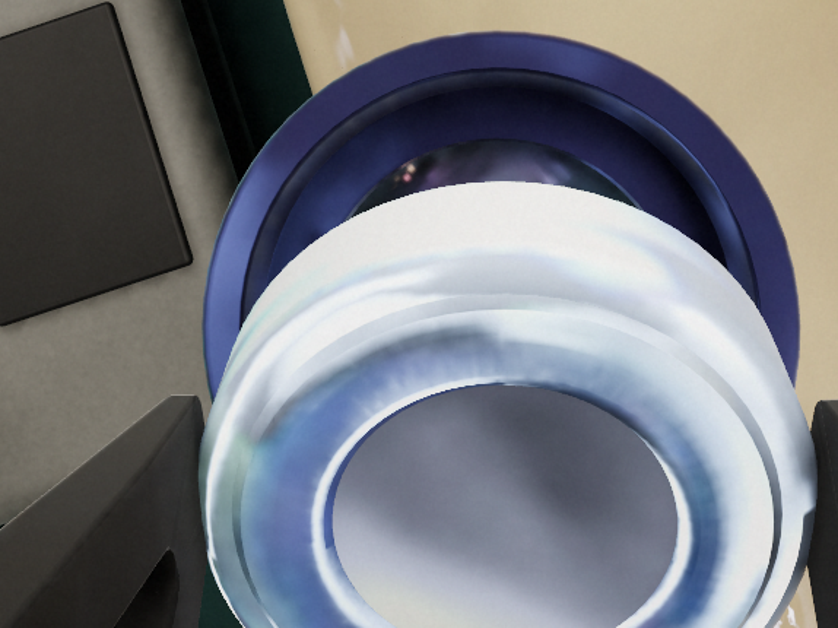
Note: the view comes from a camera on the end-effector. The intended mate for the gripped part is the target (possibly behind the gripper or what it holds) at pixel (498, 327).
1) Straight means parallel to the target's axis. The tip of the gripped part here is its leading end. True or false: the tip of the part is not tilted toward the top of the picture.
False
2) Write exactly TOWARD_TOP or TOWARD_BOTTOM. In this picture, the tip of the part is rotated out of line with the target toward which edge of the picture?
TOWARD_TOP
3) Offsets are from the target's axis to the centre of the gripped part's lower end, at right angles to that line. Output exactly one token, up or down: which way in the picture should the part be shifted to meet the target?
up
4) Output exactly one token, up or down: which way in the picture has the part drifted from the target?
down
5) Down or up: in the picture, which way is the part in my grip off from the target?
down
